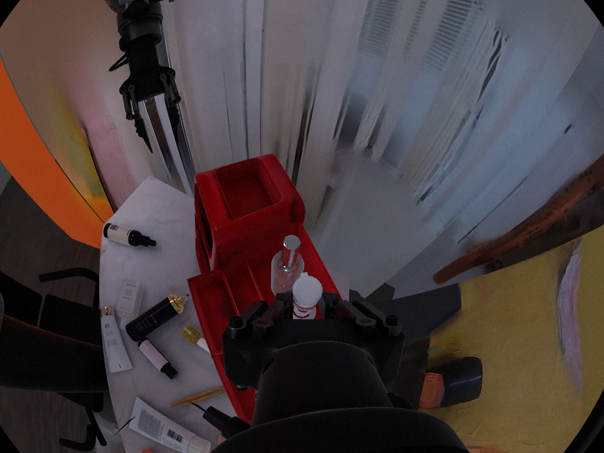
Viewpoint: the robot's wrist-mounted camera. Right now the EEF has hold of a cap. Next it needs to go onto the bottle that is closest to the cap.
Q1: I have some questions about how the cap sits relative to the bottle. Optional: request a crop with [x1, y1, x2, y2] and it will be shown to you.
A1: [260, 250, 360, 350]
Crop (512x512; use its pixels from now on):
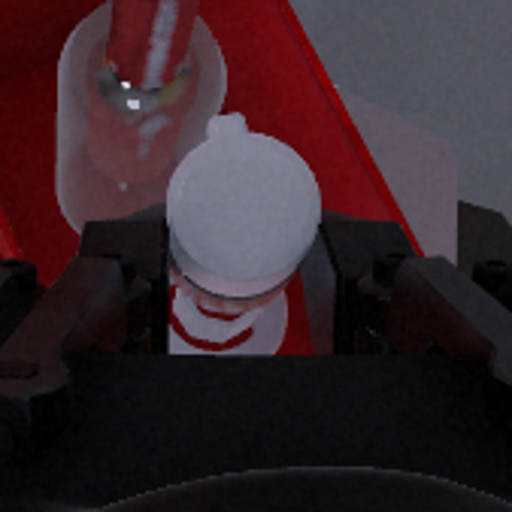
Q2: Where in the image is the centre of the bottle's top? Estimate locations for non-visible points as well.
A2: [223, 285]
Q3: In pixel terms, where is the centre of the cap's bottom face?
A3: [231, 248]
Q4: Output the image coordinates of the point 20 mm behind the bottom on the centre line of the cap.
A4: [236, 231]
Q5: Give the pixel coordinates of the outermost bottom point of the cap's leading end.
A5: [230, 314]
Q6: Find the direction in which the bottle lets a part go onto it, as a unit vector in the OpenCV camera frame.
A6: [-0.12, 0.52, 0.85]
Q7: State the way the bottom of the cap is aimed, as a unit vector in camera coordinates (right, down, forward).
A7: [-0.03, 0.43, 0.90]
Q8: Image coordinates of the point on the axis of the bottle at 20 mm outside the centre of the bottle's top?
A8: [235, 264]
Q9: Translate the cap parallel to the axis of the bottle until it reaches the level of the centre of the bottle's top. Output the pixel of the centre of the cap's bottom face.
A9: [201, 306]
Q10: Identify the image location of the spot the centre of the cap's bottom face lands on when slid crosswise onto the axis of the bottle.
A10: [257, 224]
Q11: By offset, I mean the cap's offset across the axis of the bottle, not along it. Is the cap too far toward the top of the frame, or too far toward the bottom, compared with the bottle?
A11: Too far toward the bottom
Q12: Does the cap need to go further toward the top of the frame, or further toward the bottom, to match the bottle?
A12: Further toward the top
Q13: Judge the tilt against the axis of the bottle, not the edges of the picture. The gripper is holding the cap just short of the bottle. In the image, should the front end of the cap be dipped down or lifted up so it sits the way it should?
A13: down
